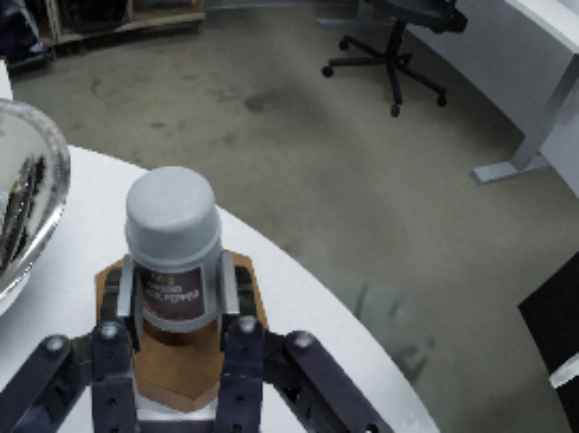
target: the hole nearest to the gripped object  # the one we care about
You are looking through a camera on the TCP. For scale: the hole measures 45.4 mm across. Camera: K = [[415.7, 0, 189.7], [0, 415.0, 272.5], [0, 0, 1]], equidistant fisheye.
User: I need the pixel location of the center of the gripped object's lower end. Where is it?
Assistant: (181, 291)

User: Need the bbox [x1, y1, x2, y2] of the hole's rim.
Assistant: [135, 268, 223, 346]

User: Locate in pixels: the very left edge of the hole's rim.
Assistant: (135, 305)

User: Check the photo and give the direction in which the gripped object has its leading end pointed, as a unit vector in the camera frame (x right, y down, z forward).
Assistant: [0.04, 0.54, 0.84]

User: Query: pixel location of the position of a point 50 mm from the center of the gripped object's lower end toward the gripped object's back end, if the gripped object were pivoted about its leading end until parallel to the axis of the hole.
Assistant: (181, 227)

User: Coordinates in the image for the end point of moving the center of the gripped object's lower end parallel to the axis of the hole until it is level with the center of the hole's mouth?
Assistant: (181, 305)

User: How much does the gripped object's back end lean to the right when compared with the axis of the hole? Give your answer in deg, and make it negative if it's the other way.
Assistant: -3.5

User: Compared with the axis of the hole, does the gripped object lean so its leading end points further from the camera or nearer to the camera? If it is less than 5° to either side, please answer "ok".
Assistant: ok
